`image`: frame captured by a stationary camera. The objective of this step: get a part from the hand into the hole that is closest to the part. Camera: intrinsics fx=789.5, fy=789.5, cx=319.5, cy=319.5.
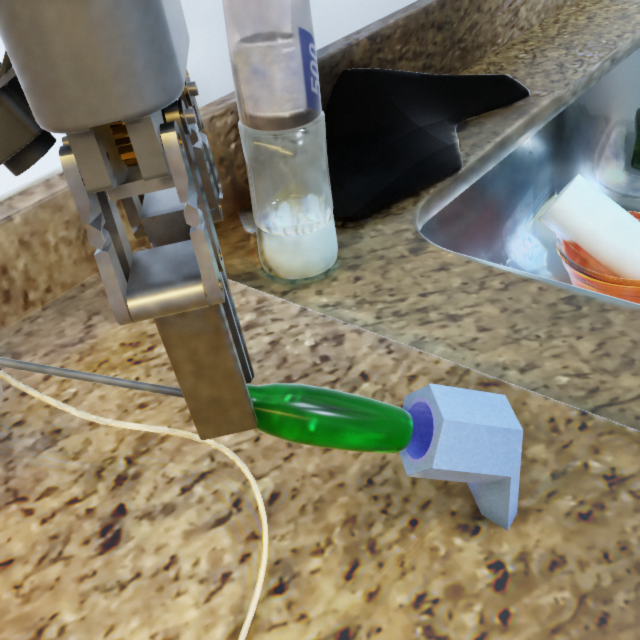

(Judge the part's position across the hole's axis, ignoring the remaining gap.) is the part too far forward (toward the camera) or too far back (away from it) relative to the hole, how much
too far forward, 3.0 mm
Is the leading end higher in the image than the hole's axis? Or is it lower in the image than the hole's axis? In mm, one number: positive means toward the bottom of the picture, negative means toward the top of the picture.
1.5
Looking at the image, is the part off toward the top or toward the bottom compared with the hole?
It's off toward the bottom of the image.
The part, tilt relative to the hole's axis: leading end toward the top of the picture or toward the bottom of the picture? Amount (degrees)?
2.5 degrees down
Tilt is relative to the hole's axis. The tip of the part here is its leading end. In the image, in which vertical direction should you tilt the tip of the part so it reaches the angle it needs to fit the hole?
Up
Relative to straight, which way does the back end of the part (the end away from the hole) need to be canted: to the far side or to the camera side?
Camera side
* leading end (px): (407, 432)
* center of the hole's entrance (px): (418, 430)
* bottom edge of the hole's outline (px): (414, 459)
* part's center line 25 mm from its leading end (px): (351, 422)
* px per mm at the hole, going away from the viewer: 1.2
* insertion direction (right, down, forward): [0.91, 0.16, 0.38]
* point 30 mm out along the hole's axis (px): (353, 421)
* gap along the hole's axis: 6.3 mm
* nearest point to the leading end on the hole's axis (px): (404, 428)
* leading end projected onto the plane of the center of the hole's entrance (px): (421, 434)
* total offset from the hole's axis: 3.3 mm
